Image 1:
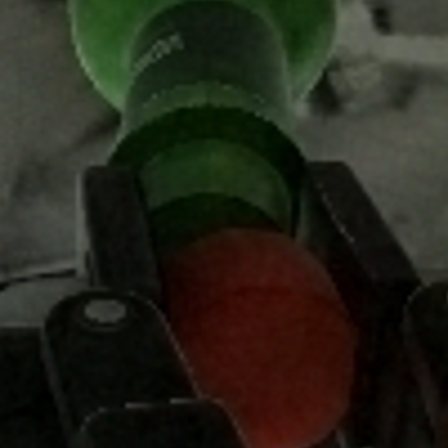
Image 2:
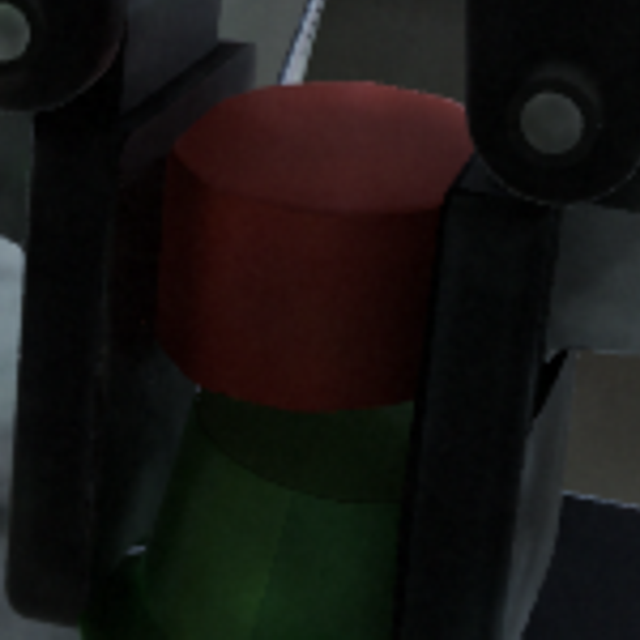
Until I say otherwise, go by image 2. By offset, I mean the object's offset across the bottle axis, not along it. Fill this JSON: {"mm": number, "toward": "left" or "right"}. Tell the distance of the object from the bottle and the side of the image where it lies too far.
{"mm": 2.8, "toward": "left"}

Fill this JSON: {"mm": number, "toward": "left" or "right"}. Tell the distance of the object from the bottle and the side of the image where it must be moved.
{"mm": 2.8, "toward": "right"}

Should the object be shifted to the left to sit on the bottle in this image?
No

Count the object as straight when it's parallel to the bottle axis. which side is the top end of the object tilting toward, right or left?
left

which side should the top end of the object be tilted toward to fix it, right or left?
right

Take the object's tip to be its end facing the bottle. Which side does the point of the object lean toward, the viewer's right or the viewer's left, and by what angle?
The viewer's right, 10°

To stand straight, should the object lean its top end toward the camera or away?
away

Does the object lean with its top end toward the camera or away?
toward

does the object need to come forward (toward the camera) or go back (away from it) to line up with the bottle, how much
forward, 4.6 mm
